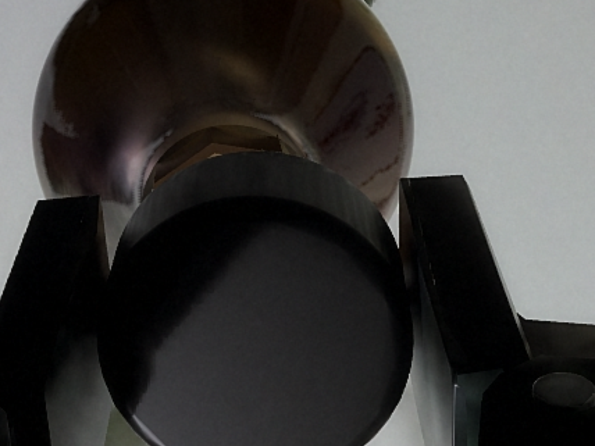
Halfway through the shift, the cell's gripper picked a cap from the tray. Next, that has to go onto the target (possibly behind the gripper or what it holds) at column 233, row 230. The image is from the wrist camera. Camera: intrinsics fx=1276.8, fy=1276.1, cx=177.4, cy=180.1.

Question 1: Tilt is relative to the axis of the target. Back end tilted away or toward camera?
away

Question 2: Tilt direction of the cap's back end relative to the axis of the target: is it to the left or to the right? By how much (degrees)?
4° left

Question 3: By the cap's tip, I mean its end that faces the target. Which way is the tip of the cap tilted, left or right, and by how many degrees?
Right, 4 degrees

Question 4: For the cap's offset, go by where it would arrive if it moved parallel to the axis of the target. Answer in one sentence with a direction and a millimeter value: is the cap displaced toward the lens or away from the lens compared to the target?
It is displaced 6.2 mm toward the lens.

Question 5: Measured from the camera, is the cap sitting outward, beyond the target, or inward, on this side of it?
Inward

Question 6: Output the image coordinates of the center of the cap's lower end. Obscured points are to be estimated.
(256,288)

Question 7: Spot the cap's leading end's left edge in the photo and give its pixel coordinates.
(113,301)

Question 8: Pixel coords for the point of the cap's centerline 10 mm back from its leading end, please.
(254,328)

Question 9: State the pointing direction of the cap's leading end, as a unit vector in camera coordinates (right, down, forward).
[0.08, -0.31, 0.95]

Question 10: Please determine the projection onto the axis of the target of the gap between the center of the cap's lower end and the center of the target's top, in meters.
0.0411

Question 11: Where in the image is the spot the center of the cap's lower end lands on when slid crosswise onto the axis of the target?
(245,345)

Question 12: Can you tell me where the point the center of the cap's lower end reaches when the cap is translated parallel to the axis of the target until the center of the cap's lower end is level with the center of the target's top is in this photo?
(242,185)

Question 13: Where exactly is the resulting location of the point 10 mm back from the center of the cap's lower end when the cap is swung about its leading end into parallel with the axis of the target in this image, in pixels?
(261,323)

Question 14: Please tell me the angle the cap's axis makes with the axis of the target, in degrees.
5
